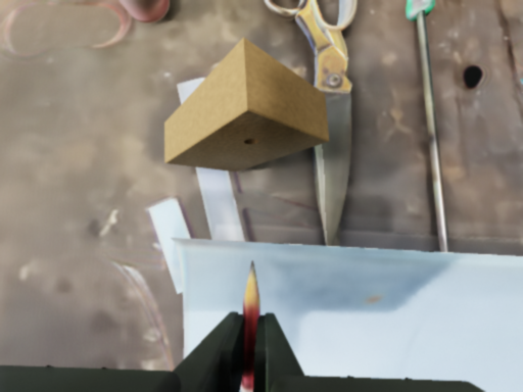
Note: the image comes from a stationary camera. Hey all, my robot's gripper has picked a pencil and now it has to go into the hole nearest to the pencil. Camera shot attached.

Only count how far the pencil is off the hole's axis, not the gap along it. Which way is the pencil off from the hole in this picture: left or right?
left
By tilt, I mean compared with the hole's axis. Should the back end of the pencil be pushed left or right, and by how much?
Right, 5°
